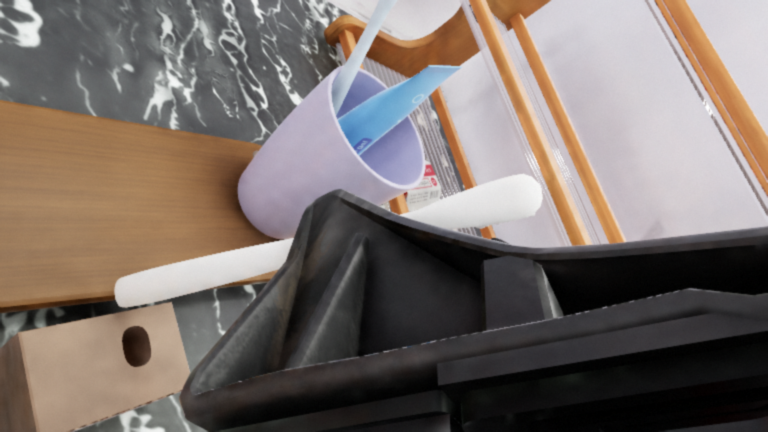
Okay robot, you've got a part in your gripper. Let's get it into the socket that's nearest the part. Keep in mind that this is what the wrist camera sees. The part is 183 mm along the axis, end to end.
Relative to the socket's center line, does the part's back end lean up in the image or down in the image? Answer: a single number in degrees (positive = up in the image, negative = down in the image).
-4
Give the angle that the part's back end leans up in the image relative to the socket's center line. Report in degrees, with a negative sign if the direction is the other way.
-4
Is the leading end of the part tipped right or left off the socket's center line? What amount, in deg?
left, 14 degrees
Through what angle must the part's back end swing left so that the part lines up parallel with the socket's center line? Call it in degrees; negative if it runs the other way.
14
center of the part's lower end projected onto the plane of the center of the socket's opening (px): [116, 295]
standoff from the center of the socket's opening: 1.6 mm
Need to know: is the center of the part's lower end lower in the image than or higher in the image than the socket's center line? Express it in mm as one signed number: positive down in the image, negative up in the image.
-19.0
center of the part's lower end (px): [117, 294]
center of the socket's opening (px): [136, 346]
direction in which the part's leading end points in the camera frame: [-0.87, 0.22, 0.45]
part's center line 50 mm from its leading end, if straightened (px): [171, 253]
